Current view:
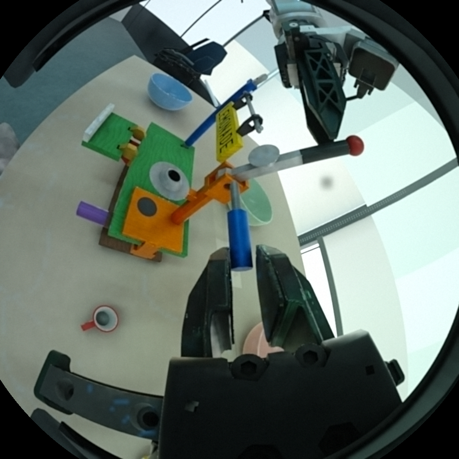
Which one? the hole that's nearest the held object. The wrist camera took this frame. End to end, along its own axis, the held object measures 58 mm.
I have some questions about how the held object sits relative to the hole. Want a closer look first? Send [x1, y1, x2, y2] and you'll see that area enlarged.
[170, 120, 280, 230]
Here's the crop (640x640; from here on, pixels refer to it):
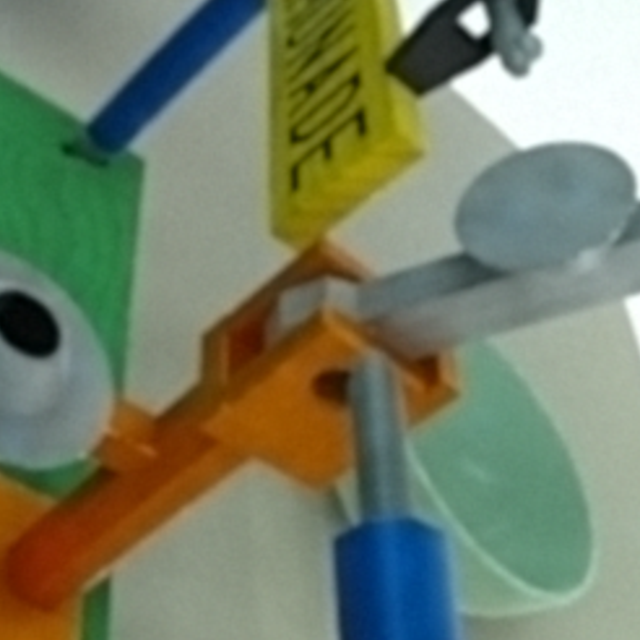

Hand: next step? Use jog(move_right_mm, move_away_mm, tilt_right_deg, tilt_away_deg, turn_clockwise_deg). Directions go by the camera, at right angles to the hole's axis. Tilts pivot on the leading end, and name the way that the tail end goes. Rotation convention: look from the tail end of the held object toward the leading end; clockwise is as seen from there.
jog(-4.7, 15.3, 0, -6, 0)
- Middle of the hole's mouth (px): [335, 388]
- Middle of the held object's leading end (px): [371, 359]
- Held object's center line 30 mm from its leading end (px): [393, 593]
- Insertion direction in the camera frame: [-0.05, -0.87, 0.49]
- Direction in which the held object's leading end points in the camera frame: [-0.06, -0.91, 0.40]
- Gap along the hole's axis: 9.7 mm
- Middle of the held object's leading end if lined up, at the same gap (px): [338, 445]
